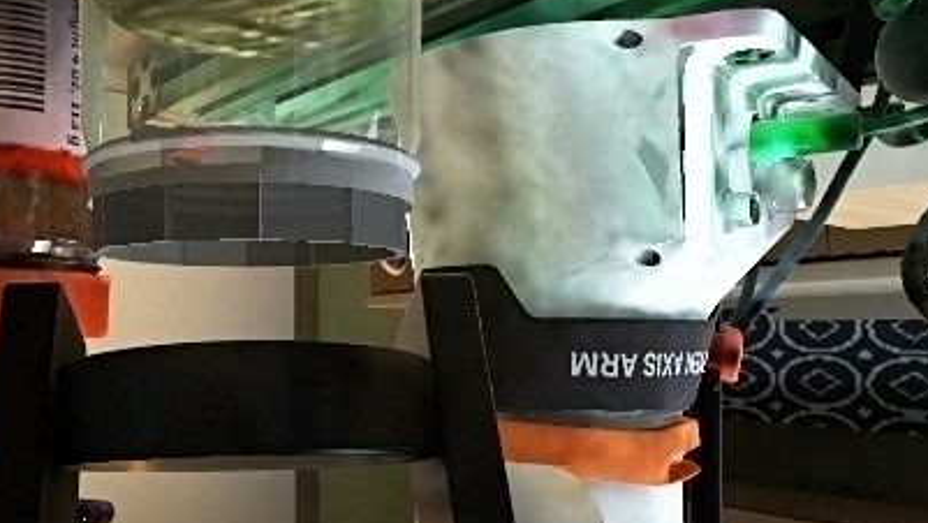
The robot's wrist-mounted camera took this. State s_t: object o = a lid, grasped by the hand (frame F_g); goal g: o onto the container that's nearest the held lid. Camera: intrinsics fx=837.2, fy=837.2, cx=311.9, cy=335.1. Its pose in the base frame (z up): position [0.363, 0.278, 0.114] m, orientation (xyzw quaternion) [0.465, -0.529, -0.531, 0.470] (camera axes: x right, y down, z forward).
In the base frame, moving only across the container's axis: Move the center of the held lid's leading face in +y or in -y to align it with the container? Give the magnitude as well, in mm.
+y, 0.4 mm
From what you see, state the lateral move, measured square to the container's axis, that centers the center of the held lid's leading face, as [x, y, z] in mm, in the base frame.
[-4.3, 0.4, 0.0]
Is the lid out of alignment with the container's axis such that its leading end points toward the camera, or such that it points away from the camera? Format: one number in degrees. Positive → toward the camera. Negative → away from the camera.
-11
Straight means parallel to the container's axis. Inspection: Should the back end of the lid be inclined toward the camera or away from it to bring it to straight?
The back end should be inclined 11° away from the camera.
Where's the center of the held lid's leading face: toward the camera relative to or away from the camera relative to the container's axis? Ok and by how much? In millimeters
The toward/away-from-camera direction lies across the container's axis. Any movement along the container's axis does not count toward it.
Unclear from this view: probably between 7.0 mm toward and 9.0 mm away. A closer look or another angle would help.
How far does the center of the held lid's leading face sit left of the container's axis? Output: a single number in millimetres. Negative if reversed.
0.5
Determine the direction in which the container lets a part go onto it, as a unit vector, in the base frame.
[0.00, 0.00, -1.00]
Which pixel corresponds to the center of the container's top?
(251,255)
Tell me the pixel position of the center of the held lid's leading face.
(248,372)
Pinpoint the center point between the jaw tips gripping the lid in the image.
(245,297)
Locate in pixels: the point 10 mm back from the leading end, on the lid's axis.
(249,446)
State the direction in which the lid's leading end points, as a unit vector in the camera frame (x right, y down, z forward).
[-0.03, -0.98, 0.18]
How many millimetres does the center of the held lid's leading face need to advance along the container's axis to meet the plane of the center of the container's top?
16.4 mm
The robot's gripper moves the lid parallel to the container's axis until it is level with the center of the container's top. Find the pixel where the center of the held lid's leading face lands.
(248,252)
